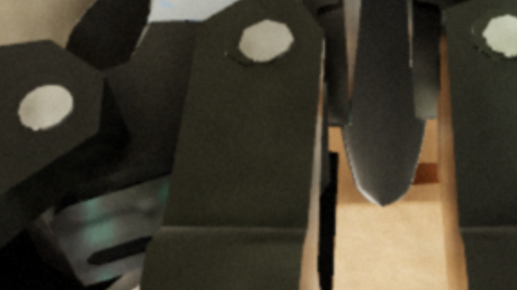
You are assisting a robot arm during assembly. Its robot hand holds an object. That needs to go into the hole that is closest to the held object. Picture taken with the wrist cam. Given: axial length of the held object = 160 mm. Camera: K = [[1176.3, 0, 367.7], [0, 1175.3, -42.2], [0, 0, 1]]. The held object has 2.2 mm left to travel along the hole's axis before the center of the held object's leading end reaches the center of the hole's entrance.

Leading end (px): [383, 200]
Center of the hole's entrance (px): [410, 173]
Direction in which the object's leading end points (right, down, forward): [0.02, 0.84, 0.55]
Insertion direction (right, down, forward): [0.04, 0.84, 0.55]
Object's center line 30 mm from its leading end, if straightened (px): [376, 42]
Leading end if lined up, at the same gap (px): [410, 163]

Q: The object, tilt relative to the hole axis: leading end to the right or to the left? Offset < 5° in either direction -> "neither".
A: neither

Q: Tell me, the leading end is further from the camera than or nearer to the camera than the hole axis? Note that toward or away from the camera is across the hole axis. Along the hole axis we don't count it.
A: Nearer

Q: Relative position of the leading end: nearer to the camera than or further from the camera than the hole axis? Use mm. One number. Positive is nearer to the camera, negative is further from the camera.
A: 8.0

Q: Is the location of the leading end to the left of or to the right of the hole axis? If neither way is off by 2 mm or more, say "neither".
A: Left

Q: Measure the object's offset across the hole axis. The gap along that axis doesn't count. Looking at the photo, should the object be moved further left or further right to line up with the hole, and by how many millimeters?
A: Further right, 4.3 mm
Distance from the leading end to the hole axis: 9.1 mm
